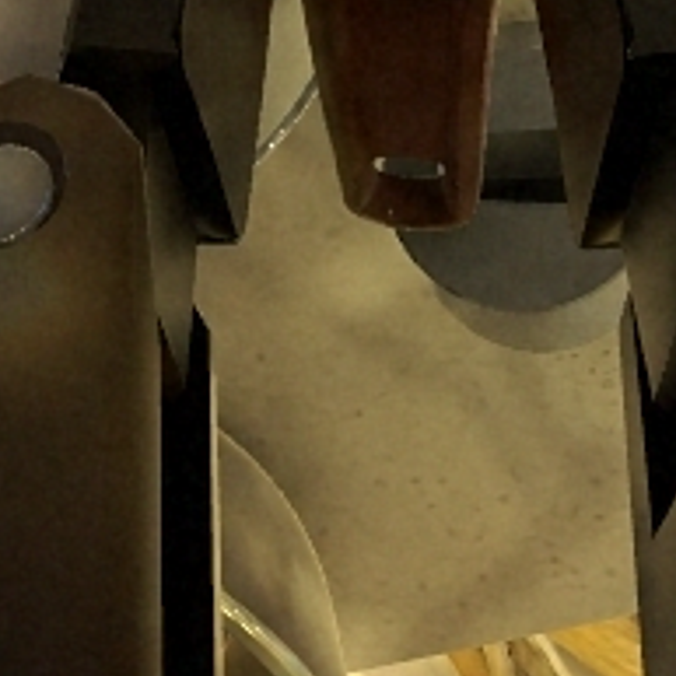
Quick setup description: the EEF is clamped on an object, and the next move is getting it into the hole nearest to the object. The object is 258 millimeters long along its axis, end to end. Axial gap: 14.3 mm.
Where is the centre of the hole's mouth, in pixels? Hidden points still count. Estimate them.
(515, 167)
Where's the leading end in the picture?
(411, 209)
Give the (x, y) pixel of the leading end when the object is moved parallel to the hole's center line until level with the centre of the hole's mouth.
(427, 238)
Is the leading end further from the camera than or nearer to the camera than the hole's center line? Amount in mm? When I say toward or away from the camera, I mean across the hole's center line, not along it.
5.1 mm nearer
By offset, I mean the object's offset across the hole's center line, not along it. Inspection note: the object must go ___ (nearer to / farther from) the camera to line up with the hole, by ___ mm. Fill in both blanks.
Farther from, 5.1 mm
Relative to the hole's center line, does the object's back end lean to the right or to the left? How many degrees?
9.7° right
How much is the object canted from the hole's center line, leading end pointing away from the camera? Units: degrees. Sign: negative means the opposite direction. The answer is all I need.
3.6
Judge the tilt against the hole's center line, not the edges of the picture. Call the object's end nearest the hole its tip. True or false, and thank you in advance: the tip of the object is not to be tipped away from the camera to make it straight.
True
